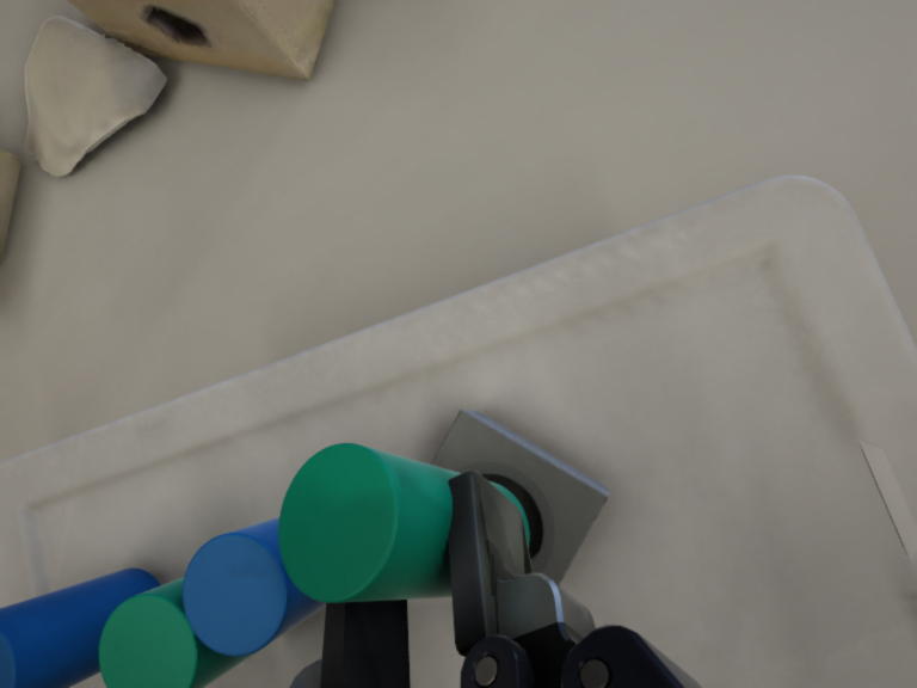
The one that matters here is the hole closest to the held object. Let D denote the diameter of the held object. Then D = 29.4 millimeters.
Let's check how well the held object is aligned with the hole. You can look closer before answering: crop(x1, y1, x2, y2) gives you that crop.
crop(270, 358, 600, 688)
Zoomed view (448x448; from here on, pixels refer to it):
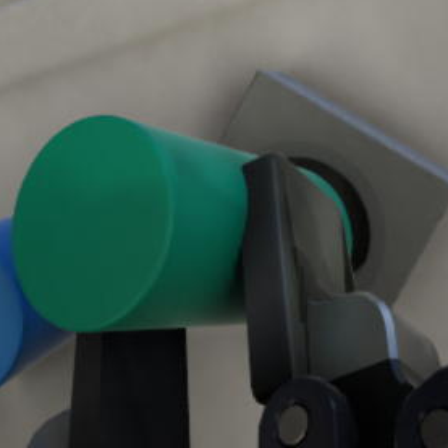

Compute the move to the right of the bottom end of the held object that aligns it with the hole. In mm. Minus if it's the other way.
+0.3

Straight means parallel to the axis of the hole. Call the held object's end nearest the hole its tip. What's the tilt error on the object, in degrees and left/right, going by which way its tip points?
17° right

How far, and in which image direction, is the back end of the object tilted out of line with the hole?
17° to the left

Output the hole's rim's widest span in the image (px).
152 px

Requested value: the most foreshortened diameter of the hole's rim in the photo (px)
141 px

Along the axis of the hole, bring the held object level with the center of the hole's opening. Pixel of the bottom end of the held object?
(295, 232)

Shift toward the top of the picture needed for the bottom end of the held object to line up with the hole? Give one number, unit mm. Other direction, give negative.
+0.4

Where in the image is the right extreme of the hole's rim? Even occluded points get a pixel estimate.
(369, 233)

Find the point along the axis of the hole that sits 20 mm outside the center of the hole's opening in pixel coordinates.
(277, 247)

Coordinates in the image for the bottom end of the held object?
(284, 242)

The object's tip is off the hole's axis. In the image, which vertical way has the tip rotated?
Down

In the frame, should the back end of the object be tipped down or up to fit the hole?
down

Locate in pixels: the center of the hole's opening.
(296, 231)

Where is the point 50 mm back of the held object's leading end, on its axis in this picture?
(126, 223)
